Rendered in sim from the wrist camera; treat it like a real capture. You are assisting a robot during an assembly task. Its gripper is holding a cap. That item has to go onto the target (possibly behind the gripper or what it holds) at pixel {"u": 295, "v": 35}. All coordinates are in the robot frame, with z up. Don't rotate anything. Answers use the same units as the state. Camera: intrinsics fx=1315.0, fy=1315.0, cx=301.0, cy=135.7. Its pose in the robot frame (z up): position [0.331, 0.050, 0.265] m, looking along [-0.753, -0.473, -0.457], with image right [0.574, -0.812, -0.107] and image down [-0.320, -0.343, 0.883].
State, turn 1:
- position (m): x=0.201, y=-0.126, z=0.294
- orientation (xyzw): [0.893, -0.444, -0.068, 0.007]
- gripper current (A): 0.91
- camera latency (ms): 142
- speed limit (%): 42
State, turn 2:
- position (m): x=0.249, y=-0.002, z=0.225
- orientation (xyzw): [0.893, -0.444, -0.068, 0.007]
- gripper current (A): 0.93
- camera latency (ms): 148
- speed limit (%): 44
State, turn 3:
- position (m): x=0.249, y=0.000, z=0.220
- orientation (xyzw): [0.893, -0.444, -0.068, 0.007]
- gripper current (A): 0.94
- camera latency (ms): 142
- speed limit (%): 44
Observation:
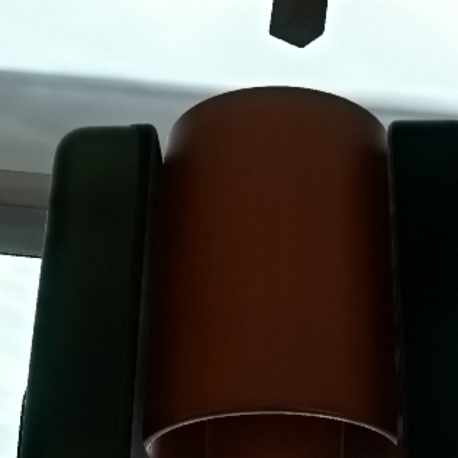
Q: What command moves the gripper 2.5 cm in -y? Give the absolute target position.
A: x=0.249, y=-0.025, z=0.220
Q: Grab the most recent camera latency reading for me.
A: 142 ms
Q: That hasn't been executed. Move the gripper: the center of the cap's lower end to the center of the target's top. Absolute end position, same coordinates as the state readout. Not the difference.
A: x=0.250, y=0.001, z=0.210
